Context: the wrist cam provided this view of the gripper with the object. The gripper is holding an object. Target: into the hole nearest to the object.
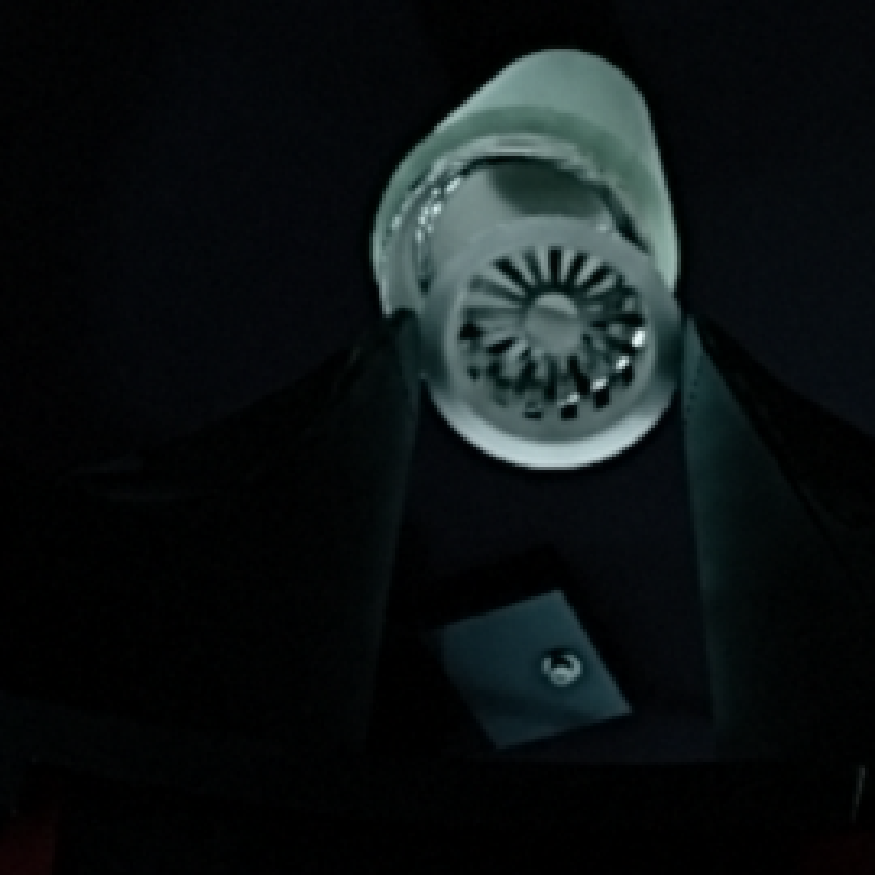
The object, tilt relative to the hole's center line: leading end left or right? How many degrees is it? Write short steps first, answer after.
Leading end at [554, 313]
10 mm back along its center line: [551, 333]
If it were straight, that would be at [550, 334]
The difference has a component of 1.0 px right
At about 6.1 px/mm, that's 1.0 / 6.1 = 0.2 mm
Its tail end leans asin(0.2 / 10) = 1° that way, so its leading end points left
Answer: 1° left
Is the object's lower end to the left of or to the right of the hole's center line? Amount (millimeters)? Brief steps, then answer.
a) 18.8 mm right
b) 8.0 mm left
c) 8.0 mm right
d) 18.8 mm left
Leading end at [554, 313], hole at [514, 285]
Gap along the axis ≈ 6.8 mm
Pushed straight in, it lands at [556, 300]
Its miss has a component of 44.4 px right
Scale that way ≈ 5.55 px/mm
Offset = 44.4 / 5.55 = 8.0 mm
Answer: c
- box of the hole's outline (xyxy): [384, 155, 646, 405]
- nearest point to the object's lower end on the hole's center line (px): [510, 298]
